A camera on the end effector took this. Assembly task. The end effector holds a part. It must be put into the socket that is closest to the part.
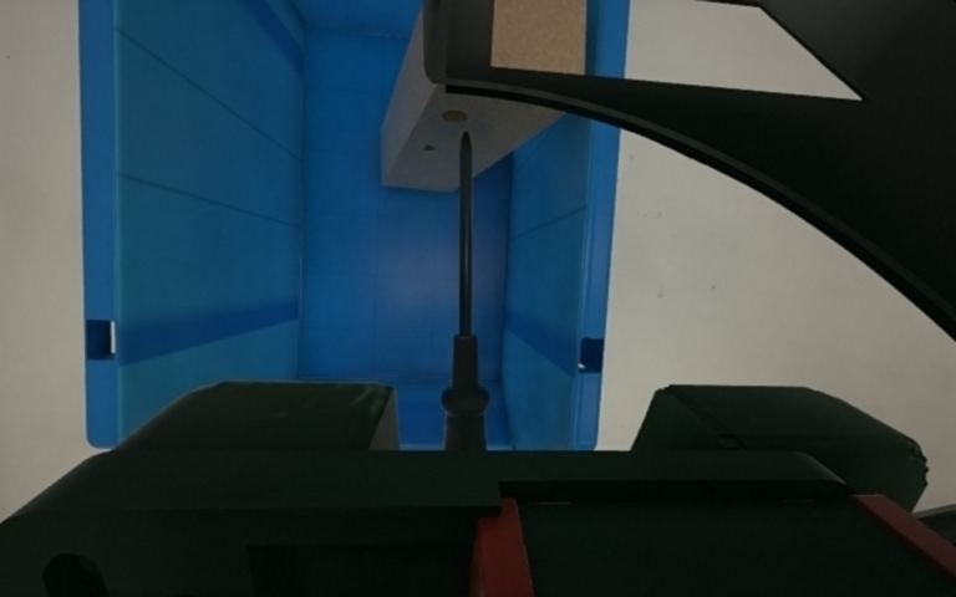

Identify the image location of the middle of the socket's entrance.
[454, 116]
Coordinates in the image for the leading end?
[465, 131]
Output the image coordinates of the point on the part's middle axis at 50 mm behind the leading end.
[465, 291]
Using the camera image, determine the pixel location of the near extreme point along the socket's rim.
[454, 110]
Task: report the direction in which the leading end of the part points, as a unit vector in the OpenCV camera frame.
[0.00, -1.00, -0.08]
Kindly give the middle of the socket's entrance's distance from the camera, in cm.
12.3 cm
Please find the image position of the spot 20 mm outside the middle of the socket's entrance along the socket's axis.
[454, 182]
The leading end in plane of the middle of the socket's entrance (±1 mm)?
No
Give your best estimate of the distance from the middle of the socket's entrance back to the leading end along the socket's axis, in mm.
3.9 mm
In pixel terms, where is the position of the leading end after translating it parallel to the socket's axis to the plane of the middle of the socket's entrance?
[466, 118]
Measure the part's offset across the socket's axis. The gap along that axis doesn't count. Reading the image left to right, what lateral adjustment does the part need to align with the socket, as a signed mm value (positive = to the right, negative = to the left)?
-3.5 mm
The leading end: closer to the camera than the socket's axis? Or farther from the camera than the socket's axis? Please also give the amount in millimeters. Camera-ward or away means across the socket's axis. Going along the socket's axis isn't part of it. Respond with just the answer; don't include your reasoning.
Farther, 1.5 mm
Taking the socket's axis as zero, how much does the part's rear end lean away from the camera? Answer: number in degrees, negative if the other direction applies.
0.7
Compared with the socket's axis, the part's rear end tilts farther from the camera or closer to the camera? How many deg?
Farther, 0.7°
